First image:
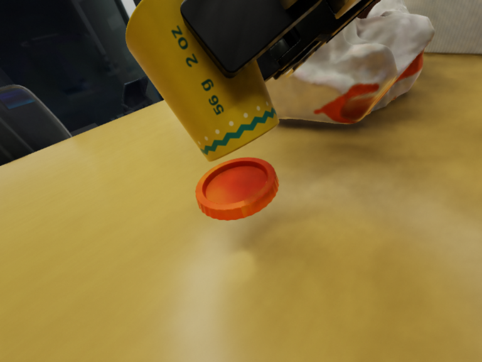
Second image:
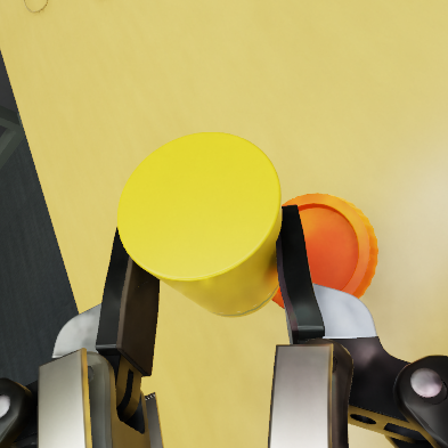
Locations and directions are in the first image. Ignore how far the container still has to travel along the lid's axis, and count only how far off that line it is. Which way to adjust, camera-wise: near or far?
Far.
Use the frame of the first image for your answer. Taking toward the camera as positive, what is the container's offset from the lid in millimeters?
15.2 mm
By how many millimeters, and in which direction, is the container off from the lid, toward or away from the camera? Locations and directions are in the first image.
15.2 mm toward the camera
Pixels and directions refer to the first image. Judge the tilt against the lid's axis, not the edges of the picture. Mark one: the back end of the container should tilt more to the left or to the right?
right
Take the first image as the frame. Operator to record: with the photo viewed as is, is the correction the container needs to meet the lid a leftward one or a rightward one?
Leftward
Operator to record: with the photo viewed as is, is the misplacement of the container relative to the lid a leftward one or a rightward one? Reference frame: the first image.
Rightward
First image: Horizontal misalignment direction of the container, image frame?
right
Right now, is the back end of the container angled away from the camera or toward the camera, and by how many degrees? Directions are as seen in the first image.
Away from the camera, 21.5 degrees
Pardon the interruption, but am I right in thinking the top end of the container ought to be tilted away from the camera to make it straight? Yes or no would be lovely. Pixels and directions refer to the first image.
No
